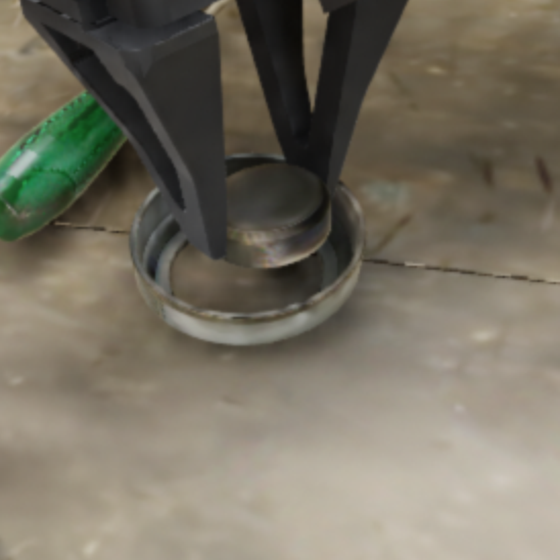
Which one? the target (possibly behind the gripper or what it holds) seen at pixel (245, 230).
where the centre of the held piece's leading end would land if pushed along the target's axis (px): x=267, y=249
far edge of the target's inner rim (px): x=247, y=156
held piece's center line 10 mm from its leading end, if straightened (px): x=269, y=203
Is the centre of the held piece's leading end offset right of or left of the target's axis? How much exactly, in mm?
right, 6 mm
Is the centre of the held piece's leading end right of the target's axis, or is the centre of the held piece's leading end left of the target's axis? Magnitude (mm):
right, 6 mm
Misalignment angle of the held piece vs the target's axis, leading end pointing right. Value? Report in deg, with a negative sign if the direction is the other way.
5
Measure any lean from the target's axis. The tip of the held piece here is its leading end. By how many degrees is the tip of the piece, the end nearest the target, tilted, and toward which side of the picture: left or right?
5° to the right
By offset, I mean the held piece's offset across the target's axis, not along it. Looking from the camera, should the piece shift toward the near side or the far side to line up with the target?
Far side
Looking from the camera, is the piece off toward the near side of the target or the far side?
Near side
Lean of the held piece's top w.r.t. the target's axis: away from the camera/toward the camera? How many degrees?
away, 7°
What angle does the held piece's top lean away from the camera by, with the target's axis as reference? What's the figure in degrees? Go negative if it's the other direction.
7
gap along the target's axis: 7 mm
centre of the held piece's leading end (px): x=268, y=230
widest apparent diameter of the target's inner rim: 223 px
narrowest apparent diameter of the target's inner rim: 154 px
